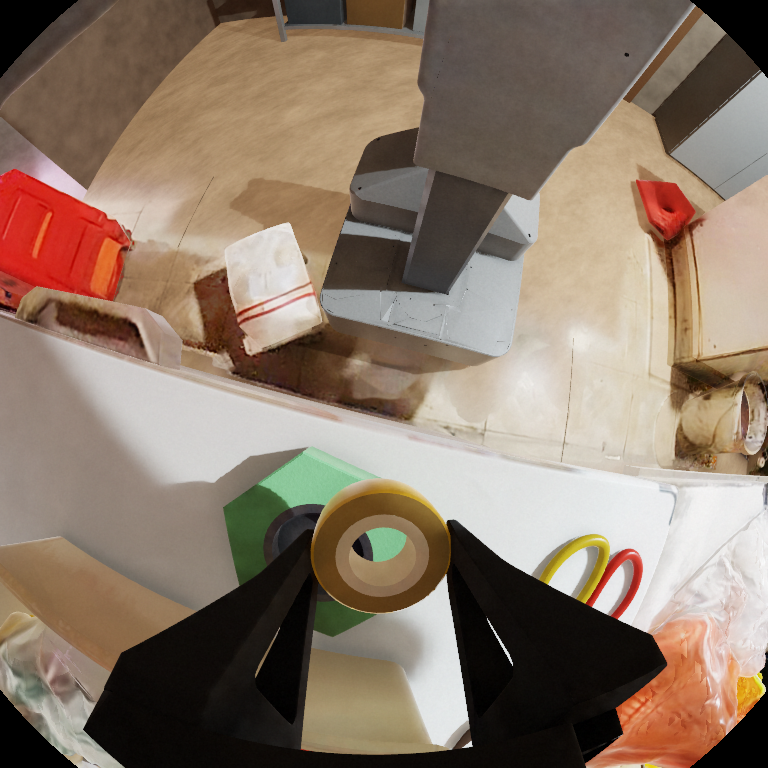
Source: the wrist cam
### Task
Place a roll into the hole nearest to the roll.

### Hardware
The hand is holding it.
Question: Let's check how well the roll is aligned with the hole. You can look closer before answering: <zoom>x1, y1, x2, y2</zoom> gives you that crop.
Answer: <zoom>210, 350, 570, 710</zoom>
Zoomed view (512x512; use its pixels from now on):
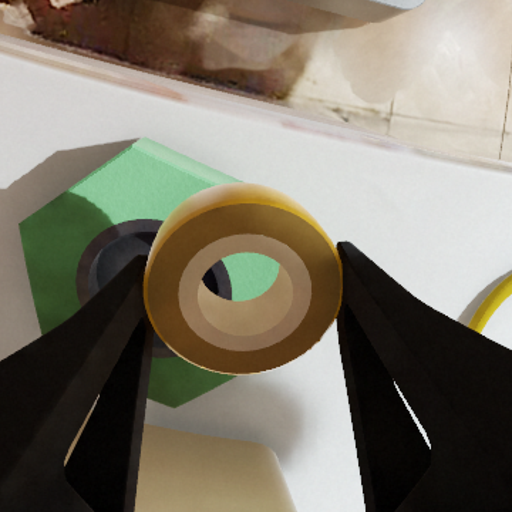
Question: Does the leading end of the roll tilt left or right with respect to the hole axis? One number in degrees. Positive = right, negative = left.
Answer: -3
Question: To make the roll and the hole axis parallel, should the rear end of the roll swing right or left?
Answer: left
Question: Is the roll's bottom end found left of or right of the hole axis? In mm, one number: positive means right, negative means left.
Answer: 22.5
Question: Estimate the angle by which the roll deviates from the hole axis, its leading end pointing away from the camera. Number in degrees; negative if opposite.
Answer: 1
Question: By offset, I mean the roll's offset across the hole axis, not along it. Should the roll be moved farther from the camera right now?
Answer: Yes
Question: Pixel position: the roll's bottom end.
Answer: (239, 265)
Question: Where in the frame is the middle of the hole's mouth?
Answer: (152, 292)
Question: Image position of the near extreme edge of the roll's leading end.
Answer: (257, 182)
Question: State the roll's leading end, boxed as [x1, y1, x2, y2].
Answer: [151, 181, 324, 339]
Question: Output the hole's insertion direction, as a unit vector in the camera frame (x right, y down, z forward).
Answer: [-0.04, 0.07, 1.00]
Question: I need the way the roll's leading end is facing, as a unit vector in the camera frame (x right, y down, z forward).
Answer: [-0.09, 0.08, 0.99]
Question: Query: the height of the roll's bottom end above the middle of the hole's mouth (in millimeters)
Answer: 38.6
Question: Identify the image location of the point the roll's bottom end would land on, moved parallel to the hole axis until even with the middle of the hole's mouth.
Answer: (236, 222)
